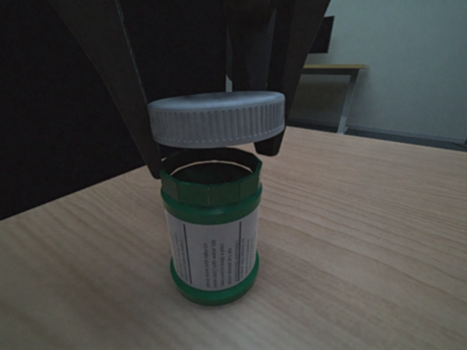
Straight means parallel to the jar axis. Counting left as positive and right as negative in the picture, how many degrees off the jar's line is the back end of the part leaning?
4°

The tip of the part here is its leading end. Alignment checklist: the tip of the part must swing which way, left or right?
left

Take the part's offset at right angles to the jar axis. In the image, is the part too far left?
No
